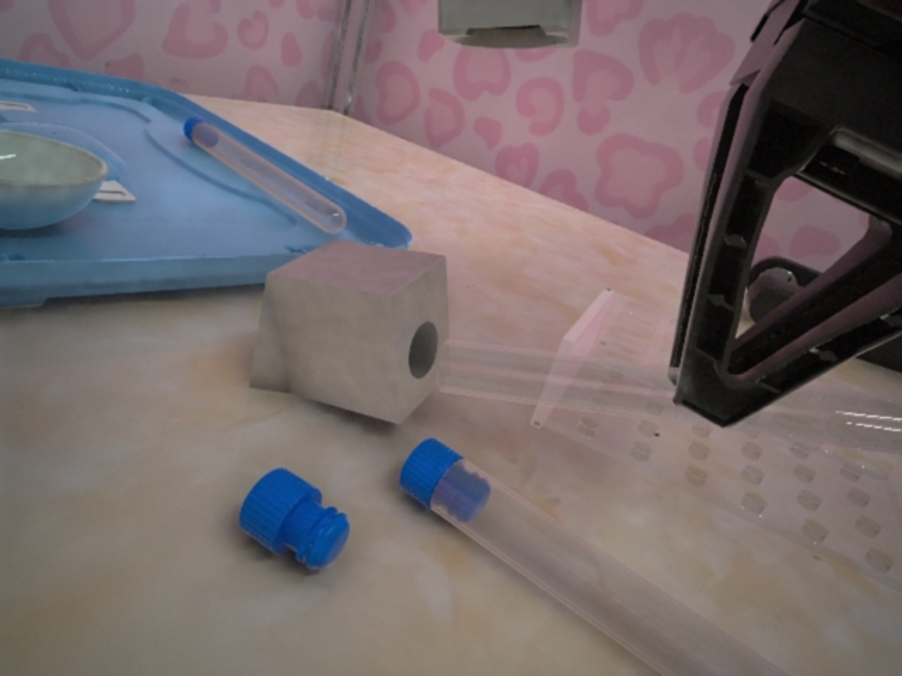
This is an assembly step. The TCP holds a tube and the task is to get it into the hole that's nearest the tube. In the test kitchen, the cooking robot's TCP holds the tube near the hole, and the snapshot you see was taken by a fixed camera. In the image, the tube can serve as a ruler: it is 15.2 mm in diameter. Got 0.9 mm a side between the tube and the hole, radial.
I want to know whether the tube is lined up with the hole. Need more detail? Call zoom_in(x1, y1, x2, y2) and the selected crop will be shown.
zoom_in(380, 210, 690, 520)
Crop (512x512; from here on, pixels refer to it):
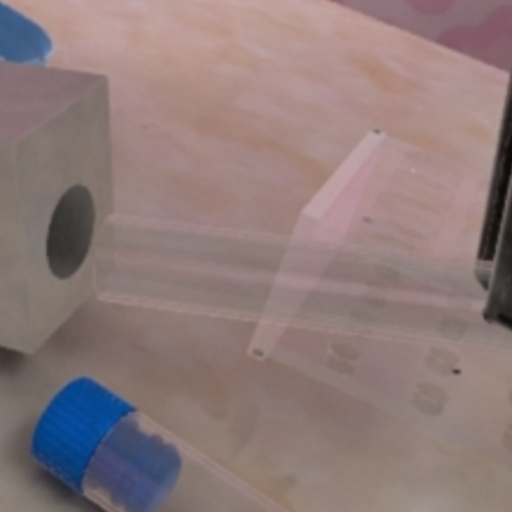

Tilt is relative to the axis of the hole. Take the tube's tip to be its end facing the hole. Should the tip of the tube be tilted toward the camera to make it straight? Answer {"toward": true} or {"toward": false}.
{"toward": false}

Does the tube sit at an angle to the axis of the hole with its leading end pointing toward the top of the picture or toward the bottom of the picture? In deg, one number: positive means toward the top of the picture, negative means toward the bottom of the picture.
-5

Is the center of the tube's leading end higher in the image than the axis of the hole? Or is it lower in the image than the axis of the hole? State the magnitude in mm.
3 mm lower

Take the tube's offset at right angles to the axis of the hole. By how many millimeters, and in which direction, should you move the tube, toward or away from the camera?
4 mm toward the camera
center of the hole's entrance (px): (71, 232)
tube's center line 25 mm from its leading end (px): (247, 275)
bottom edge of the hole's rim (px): (60, 279)
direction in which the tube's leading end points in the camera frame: [-0.96, -0.12, 0.24]
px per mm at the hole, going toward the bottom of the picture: 5.7
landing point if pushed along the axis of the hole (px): (76, 250)
